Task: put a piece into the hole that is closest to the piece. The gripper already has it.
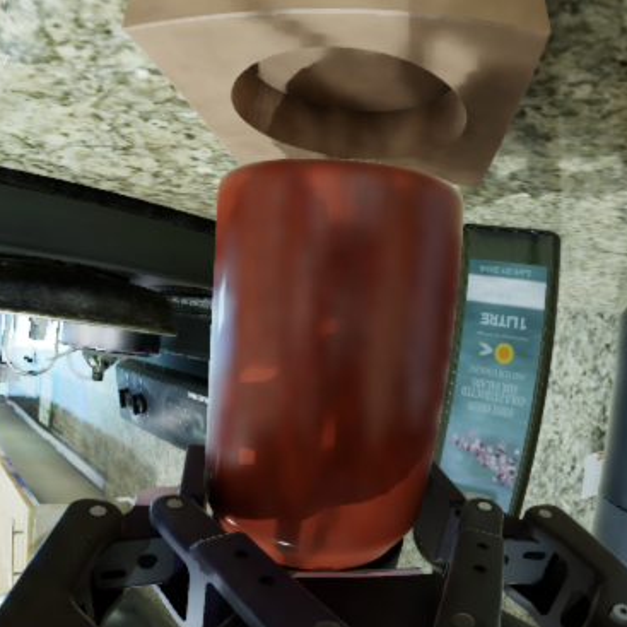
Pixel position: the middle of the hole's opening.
(348, 113)
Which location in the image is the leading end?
(341, 180)
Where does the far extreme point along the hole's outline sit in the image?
(345, 157)
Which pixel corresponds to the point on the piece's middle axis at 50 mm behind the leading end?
(330, 347)
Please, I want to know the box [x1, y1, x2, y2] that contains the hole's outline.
[230, 46, 466, 159]
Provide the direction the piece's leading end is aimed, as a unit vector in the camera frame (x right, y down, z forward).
[0.04, -0.97, -0.23]
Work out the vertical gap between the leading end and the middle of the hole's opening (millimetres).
23 mm
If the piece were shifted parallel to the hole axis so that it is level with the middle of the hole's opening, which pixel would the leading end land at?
(346, 111)
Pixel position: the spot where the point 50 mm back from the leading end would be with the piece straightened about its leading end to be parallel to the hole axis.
(321, 349)
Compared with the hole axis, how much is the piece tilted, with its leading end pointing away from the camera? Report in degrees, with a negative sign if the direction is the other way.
-11
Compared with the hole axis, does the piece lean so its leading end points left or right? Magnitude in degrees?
Left, 3 degrees
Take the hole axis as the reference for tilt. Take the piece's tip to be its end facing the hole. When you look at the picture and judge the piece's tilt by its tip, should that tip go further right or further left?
The tip should go further right.
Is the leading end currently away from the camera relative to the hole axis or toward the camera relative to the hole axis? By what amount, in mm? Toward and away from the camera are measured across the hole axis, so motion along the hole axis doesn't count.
Toward, 1 mm
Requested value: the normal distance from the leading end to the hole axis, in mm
2 mm
